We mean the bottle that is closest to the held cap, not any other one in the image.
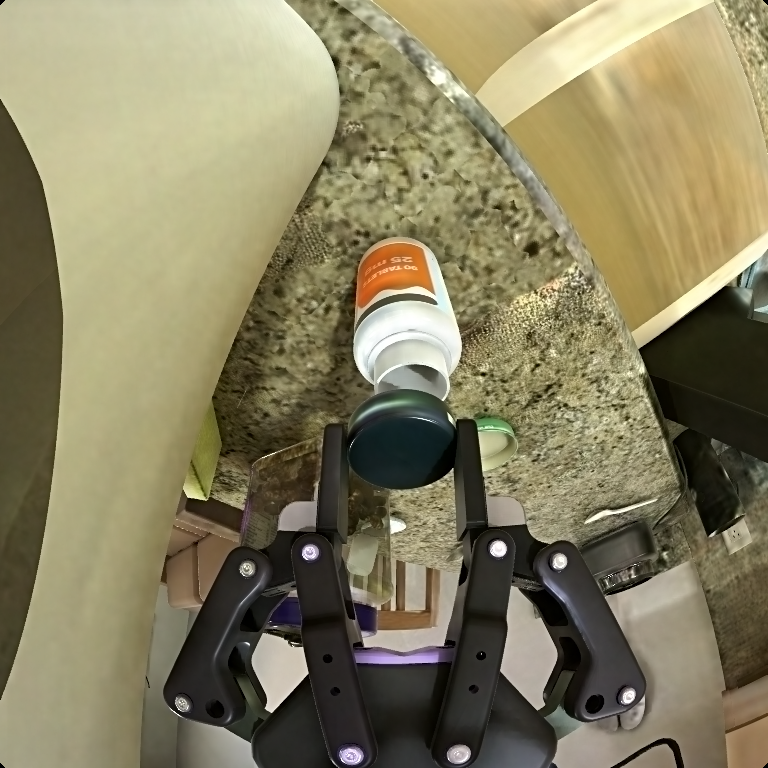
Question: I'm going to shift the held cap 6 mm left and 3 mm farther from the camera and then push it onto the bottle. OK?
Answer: Not yet. That move goes the wrong way. Swing the held cap's tail end 8 degrees farther from the camera, pivoting on its leading end. Move the held cap 6 mm right and 3 mm farther from the camera. Then slide it straight on.

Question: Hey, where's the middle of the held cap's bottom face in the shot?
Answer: (402, 430)

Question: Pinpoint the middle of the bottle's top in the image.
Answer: (412, 390)

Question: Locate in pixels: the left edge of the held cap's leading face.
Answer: (348, 435)

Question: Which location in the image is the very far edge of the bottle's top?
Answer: (414, 414)

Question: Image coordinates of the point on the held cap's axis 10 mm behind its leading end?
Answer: (403, 450)

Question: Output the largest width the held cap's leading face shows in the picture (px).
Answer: 108 px

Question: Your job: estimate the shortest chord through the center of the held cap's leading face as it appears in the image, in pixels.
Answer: 77 px

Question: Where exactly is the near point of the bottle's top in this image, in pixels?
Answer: (410, 361)

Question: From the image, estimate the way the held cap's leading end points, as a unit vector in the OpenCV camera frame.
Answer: [-0.01, -0.61, 0.79]

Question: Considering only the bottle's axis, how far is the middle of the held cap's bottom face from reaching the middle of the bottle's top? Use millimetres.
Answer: 22 mm

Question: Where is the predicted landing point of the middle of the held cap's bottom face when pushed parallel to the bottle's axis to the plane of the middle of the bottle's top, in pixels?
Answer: (398, 387)
